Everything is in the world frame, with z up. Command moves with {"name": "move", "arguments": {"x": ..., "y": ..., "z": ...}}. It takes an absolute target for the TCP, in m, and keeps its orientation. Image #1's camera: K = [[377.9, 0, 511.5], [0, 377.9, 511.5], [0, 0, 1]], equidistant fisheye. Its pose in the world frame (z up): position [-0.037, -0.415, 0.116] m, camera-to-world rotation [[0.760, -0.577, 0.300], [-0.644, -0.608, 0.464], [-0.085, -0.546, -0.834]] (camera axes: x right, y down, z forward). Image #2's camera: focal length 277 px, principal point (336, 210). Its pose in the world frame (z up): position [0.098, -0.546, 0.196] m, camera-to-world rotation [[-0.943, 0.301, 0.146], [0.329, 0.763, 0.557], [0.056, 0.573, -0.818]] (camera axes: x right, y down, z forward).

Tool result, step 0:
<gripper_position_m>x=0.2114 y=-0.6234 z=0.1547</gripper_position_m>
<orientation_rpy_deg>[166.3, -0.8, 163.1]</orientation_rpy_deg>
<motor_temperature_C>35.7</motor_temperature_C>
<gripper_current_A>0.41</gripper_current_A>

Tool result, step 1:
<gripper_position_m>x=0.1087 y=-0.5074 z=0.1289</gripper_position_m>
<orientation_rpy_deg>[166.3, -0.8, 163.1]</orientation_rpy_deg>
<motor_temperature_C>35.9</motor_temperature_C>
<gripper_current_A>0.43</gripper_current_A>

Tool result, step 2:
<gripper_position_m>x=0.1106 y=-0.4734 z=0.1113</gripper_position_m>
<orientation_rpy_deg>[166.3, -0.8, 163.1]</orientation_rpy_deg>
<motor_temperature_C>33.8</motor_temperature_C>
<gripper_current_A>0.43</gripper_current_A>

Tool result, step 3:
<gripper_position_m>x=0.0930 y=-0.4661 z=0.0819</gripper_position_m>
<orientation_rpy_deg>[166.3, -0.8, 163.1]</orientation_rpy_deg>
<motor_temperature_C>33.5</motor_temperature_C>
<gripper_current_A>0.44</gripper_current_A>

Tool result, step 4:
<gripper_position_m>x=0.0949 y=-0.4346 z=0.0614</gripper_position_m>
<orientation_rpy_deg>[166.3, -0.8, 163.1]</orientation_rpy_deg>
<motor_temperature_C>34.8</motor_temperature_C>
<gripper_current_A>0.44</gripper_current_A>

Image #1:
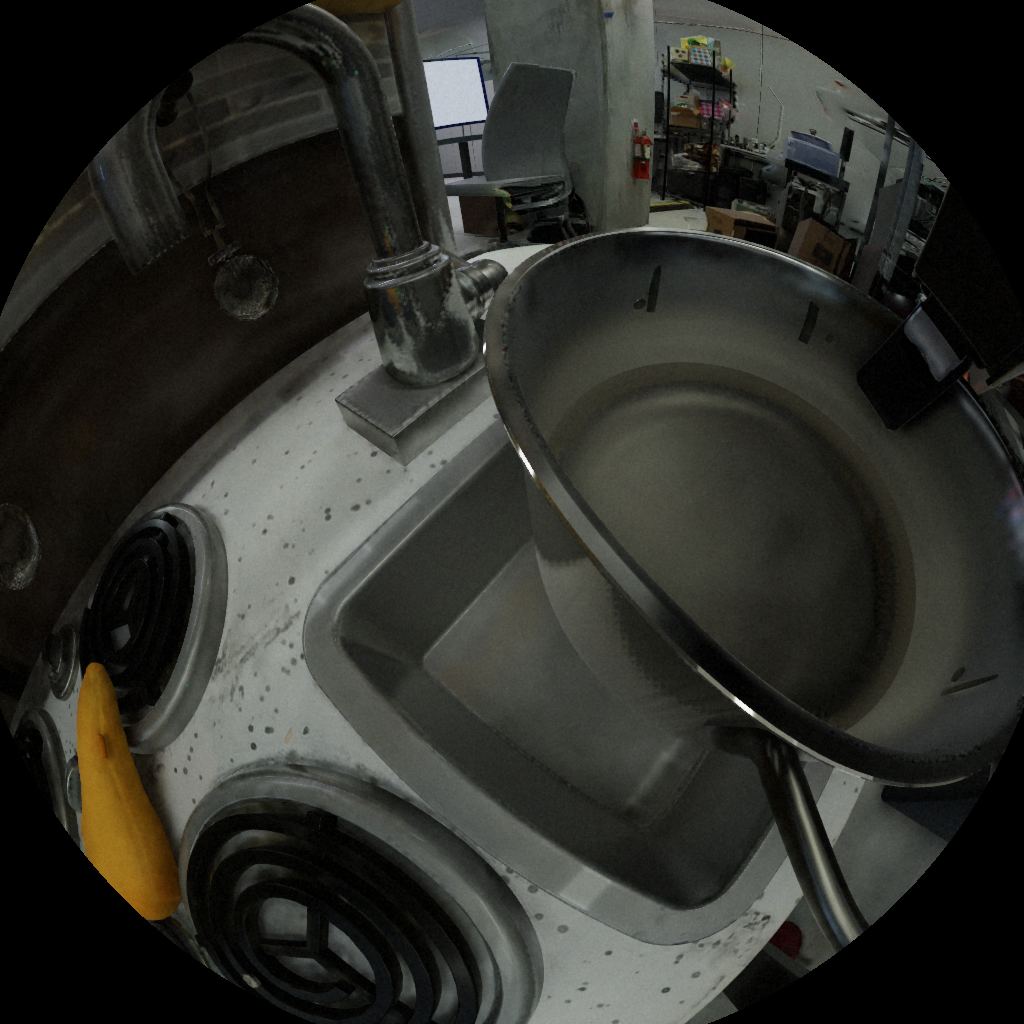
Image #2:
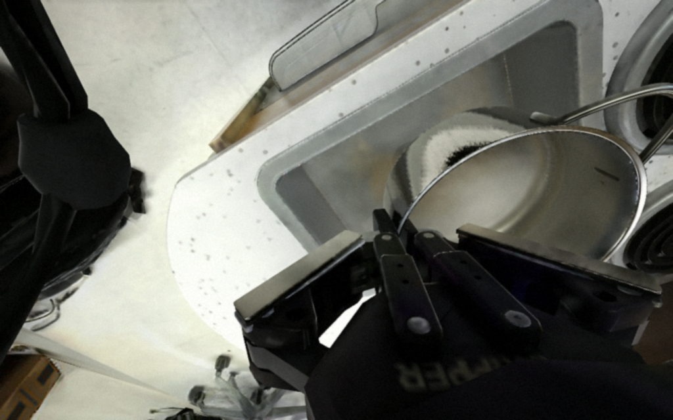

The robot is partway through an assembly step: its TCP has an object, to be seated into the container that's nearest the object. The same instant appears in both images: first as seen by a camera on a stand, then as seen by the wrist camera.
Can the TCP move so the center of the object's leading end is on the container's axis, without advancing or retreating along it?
{"name": "move", "arguments": {"x": 0.1077, "y": -0.4177, "z": 0.0614}}
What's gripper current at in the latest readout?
0.44 A
